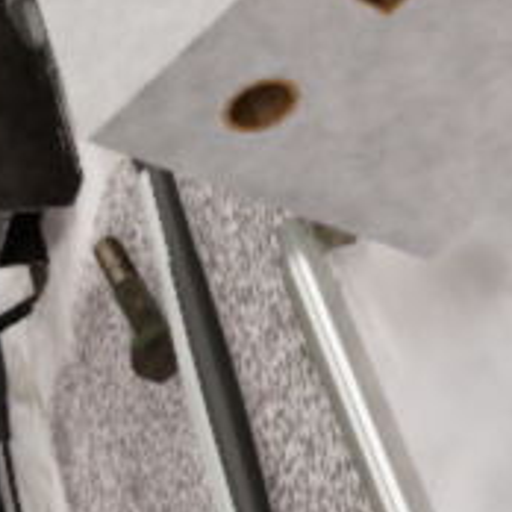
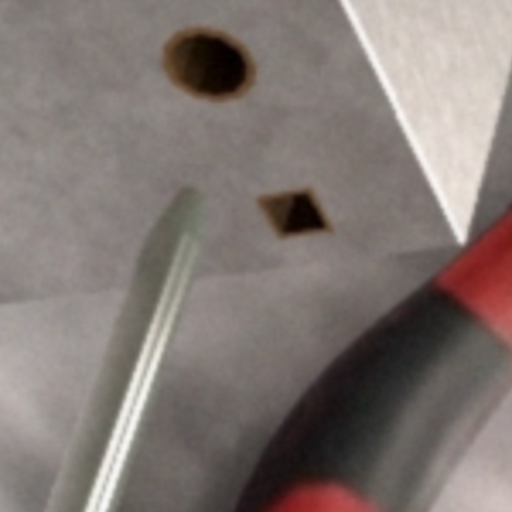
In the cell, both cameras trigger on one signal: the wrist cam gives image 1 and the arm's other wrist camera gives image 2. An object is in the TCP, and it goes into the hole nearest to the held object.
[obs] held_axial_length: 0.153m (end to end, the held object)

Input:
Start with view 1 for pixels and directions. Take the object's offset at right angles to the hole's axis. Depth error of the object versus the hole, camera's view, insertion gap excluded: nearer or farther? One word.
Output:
nearer

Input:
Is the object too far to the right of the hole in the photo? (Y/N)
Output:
N
